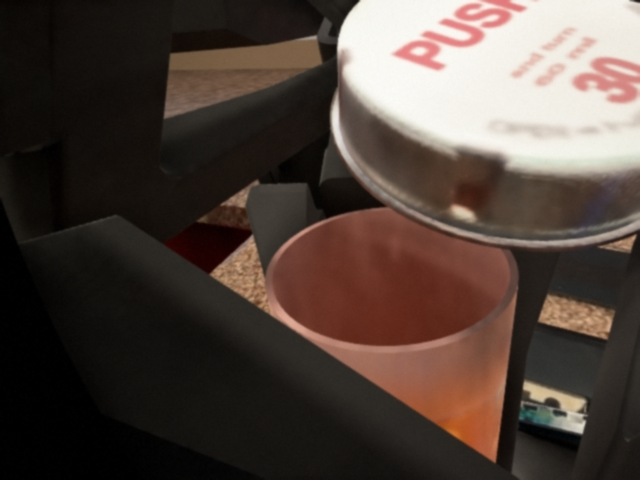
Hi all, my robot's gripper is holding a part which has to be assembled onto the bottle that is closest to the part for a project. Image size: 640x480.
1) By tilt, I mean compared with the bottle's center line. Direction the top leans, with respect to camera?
Toward the camera.

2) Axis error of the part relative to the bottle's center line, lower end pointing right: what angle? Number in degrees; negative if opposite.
-7.8

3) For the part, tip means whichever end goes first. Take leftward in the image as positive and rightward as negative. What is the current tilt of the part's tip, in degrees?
7.8°

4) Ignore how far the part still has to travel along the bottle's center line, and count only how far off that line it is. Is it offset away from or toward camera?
Away

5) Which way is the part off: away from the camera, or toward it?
away

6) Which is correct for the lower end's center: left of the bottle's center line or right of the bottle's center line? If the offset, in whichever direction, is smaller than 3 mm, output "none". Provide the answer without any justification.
right
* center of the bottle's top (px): (386, 264)
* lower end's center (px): (501, 115)
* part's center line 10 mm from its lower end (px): (516, 63)
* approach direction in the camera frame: [0.12, 0.85, 0.51]
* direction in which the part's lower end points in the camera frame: [0.04, 0.63, 0.78]

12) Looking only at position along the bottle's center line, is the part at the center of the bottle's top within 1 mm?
no
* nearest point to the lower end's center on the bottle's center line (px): (379, 132)
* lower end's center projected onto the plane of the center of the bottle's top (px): (490, 250)
